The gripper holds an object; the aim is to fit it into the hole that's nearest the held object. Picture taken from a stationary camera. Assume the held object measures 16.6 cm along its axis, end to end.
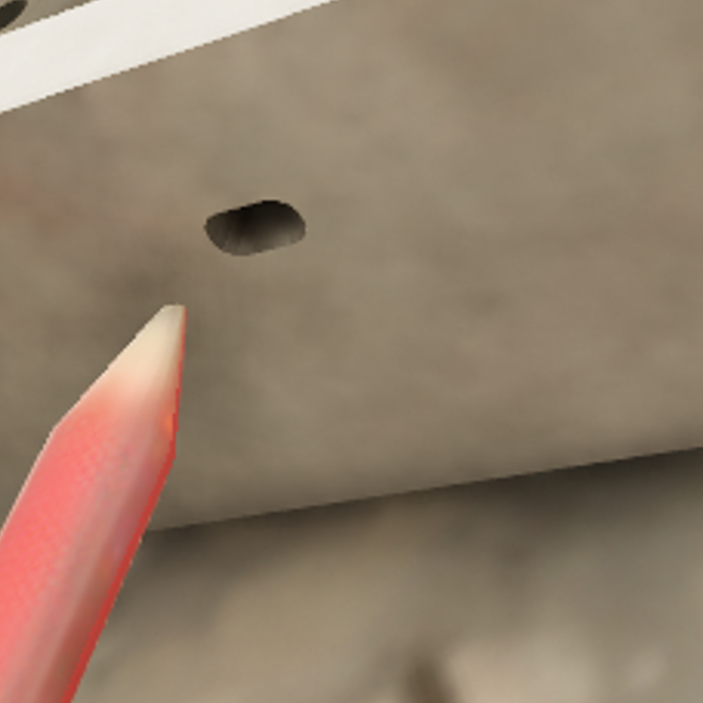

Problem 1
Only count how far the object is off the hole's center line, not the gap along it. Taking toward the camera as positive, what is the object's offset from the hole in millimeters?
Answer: -5.2 mm
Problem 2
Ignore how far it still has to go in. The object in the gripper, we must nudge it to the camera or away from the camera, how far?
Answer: To the camera, 5.2 mm.
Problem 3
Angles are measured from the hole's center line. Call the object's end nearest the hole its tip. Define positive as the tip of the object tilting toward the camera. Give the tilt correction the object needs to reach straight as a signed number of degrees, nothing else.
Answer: -7
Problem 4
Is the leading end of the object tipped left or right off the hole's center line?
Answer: right
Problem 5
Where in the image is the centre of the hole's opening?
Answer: (255, 228)
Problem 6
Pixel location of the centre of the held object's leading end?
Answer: (175, 309)
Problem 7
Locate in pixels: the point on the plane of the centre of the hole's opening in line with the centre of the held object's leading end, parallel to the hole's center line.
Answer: (200, 245)
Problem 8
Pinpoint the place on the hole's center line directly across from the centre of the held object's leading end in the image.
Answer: (232, 293)
